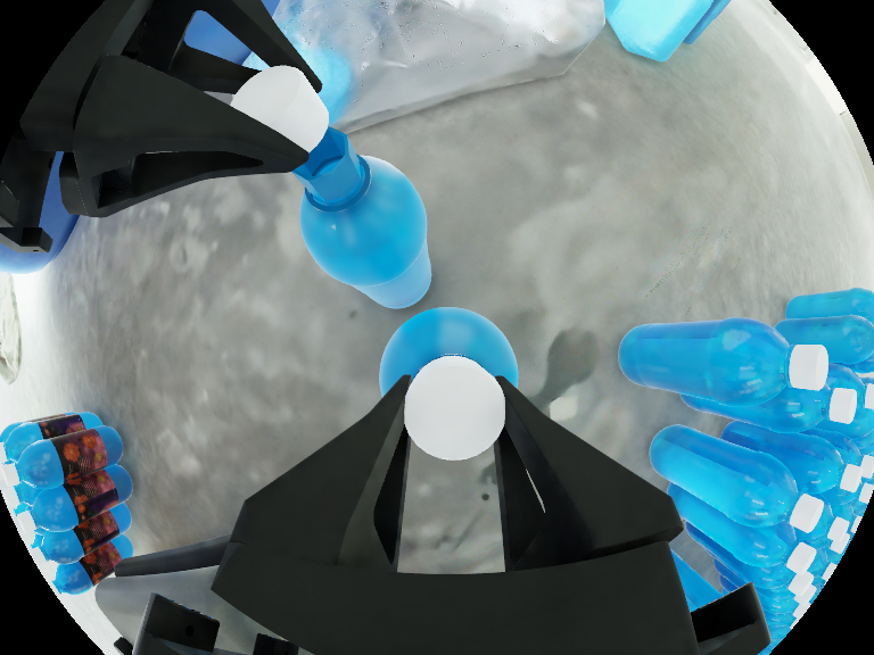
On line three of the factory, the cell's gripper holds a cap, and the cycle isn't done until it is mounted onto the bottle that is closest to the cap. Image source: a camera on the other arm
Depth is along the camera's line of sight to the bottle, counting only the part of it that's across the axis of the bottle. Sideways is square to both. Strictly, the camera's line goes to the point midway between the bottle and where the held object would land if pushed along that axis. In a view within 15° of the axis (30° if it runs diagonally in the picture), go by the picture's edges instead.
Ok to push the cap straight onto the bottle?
Not yet. Swing the cap's back end 5° right and 2° farther from the camera, pivoting on its lower end. Move the cap 4 mm right and 13 mm closer to the camera. Then slide it straight on.
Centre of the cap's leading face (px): [292, 129]
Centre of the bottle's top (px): [319, 152]
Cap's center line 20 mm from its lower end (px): [267, 103]
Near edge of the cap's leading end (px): [308, 153]
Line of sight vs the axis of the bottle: 39°
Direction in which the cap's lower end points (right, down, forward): [0.06, -0.05, 1.00]
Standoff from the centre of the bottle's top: 6 mm
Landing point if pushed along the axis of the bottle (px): [298, 138]
